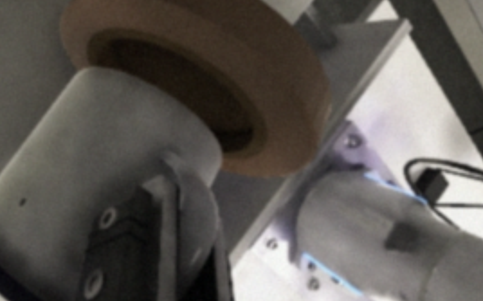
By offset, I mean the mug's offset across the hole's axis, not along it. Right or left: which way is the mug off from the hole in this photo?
It's off to the left.

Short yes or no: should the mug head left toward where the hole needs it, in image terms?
No

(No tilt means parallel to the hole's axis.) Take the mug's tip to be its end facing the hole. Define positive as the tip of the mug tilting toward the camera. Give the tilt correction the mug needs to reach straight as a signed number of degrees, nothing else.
-2

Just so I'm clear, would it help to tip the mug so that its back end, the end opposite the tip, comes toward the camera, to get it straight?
Yes

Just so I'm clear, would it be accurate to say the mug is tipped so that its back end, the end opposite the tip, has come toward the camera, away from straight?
No

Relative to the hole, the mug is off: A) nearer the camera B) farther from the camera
B
